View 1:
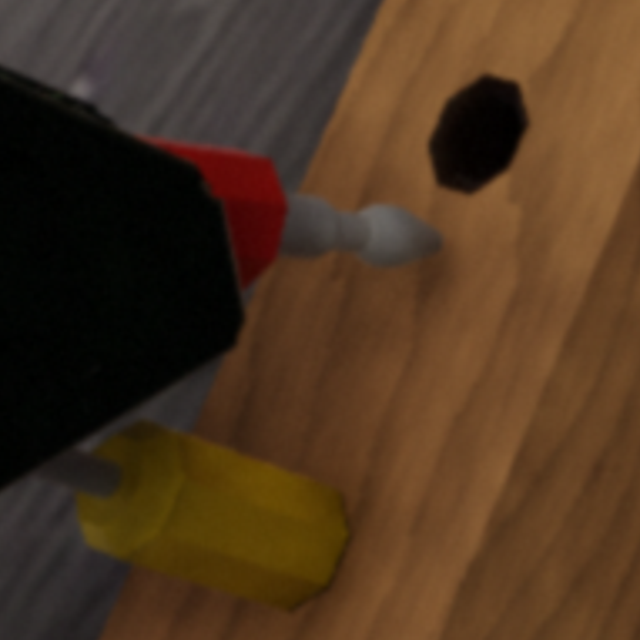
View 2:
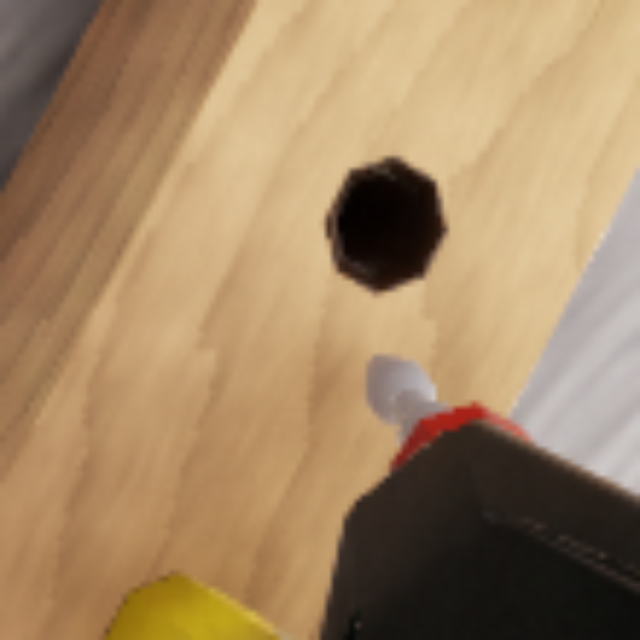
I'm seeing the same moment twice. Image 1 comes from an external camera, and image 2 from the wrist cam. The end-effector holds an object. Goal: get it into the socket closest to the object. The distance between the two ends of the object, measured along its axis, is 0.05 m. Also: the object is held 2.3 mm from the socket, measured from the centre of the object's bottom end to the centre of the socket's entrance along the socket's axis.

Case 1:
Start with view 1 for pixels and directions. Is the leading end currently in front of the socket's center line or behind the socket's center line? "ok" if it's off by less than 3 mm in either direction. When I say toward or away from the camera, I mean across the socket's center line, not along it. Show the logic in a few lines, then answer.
View 1: leading end at (438, 242), socket at (477, 134)
View 2: leading end at (378, 364), socket at (386, 225)
Let g be the gap along the axis, d the offset away from view 1's camera, and s the offset downward in view 1
s ≈ 8.3 mm
In view 1 it looks -1.3 mm out along the axis: 0.74 g + 0.68 d - 0.02 s = -1.3
In view 2 it looks 2.4 mm out along the axis: 0.47 g - 0.84 d - 0.27 s = 2.4
Solving: g = 2.3 mm, d = -4.2 mm
=> in front

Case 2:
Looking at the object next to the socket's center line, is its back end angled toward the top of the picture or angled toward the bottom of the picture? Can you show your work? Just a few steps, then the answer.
Leading end at (438, 242)
10 mm back along its center line: (327, 229)
If it were straight, that would be at (341, 196)
The difference has a component of 36.6 px toward the bottom of the picture
At about 14.67 px/mm, that's 36.6 / 14.67 = 2.5 mm
Its back end leans asin(2.5 / 10) = 14° that way, so its leading end points toward the top of the picture
=> down

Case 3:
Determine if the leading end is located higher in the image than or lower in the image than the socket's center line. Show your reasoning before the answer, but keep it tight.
Leading end at (438, 242), socket at (477, 134)
Gap along the axis ≈ 2.3 mm
Pushed straight in, it lands at (459, 252)
Its miss has a component of 114.2 px toward the bottom of the picture
Scale that way ≈ 13.81 px/mm
Offset = 114.2 / 13.81 = 8.3 mm
=> lower
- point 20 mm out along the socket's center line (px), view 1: (284, 31)
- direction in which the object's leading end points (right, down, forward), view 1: [0.60, 0.14, 0.79]
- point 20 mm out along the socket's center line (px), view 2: (529, 273)
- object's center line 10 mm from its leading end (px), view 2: (423, 424)
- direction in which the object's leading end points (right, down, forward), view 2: [-0.36, -0.44, 0.82]
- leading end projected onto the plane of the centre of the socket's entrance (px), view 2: (363, 358)
